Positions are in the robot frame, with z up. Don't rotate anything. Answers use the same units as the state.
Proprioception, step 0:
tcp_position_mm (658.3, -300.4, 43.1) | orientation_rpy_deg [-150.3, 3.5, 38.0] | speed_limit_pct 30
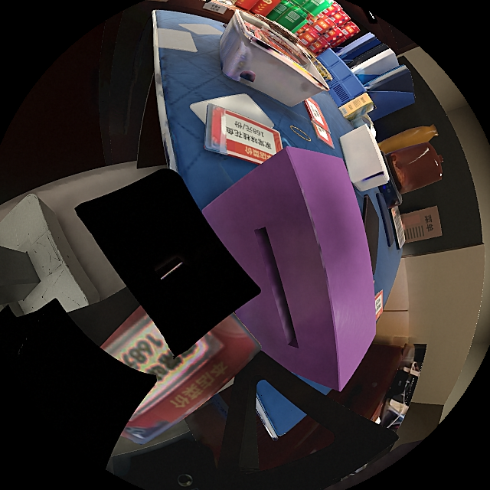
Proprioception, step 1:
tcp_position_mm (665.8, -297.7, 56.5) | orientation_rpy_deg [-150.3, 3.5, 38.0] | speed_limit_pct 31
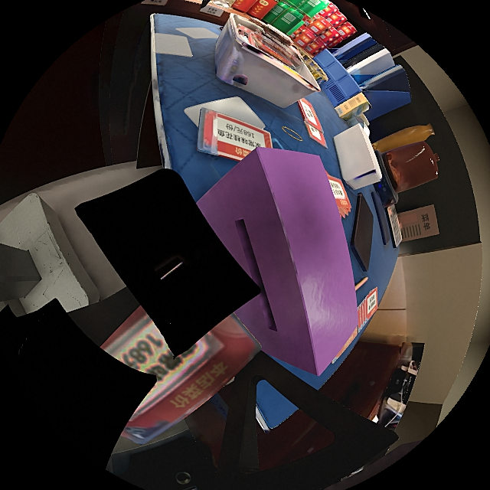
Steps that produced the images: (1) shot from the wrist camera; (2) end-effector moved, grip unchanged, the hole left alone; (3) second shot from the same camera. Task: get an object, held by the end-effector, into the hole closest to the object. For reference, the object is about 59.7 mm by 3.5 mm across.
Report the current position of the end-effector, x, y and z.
(665.8, -297.7, 56.5)
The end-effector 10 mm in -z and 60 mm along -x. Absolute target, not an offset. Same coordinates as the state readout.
(605.8, -297.7, 46.5)
